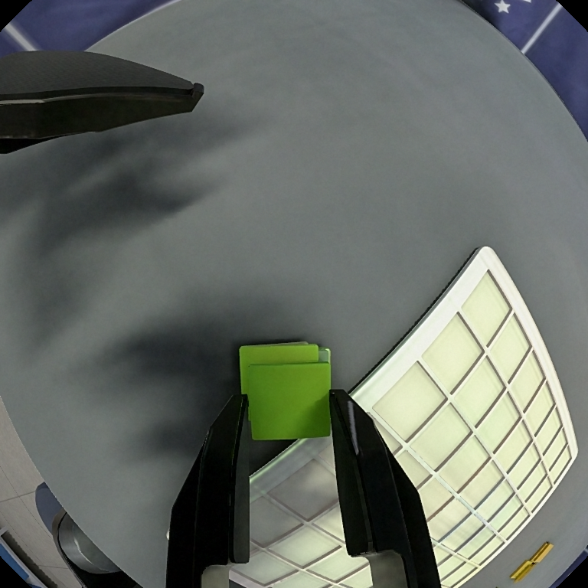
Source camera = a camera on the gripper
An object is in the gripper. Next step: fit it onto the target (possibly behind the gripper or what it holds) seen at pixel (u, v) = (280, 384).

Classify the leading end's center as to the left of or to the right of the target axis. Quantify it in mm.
Right, 2.7 mm

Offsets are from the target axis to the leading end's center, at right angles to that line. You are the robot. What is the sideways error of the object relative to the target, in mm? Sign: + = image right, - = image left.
+2.7 mm

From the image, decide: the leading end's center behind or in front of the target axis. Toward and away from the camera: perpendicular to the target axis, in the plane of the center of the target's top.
Behind

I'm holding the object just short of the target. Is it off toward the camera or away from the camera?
It's off away from the camera.

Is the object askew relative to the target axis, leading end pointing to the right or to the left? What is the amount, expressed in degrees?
0 degrees
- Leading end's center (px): (290, 400)
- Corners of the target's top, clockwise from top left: (238, 346), (318, 344), (319, 418), (243, 421)
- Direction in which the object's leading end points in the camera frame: [-0.07, 0.06, 1.00]
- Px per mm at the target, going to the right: 2.9
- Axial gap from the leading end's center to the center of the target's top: 1.7 mm
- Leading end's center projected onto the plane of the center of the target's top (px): (289, 399)
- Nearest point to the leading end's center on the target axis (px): (280, 386)
